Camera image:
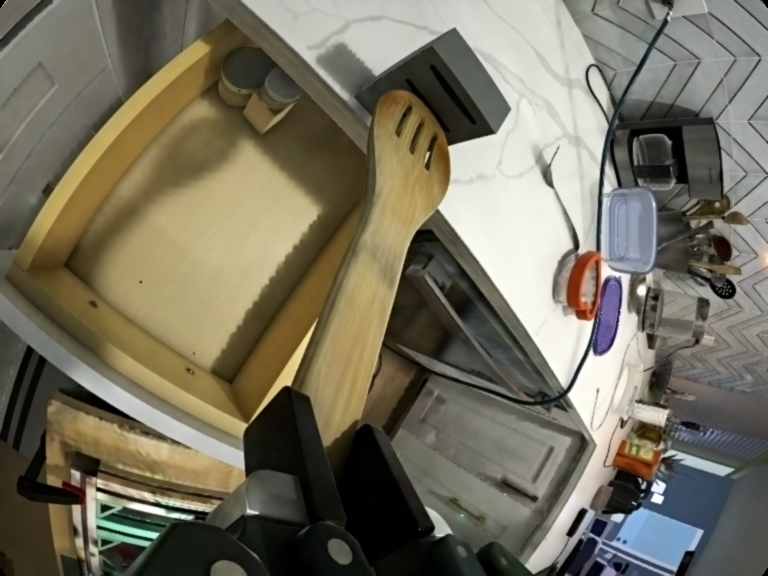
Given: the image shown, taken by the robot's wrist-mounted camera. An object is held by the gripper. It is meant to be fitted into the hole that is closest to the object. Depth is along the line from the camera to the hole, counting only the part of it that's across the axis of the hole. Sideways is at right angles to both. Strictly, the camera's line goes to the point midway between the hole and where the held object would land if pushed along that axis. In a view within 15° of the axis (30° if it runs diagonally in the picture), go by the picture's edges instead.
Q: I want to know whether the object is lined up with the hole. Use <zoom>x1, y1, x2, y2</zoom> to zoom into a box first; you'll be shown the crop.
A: <zoom>220, 30, 470, 280</zoom>
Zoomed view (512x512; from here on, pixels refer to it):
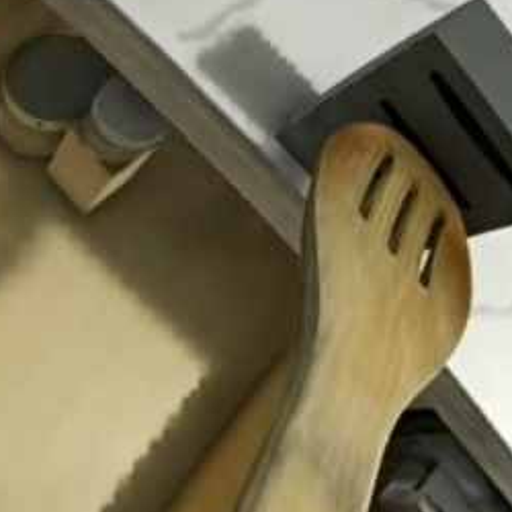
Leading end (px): (425, 162)
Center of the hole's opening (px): (425, 156)
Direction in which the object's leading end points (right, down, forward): [0.24, -0.80, 0.54]
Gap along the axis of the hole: 1.5 mm
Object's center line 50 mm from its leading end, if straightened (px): (342, 259)
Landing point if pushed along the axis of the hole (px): (427, 160)
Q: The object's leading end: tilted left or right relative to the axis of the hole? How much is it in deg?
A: Left, 8.3°
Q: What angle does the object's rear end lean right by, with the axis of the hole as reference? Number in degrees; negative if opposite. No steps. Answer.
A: 8.3
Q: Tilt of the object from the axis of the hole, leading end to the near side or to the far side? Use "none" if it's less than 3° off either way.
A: Far side
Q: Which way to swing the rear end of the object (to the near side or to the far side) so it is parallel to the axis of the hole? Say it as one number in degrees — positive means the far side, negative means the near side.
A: 22.5
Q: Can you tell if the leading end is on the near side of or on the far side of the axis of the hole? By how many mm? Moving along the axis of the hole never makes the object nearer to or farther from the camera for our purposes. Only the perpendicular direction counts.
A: Far side, 0.6 mm
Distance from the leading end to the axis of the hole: 1.5 mm
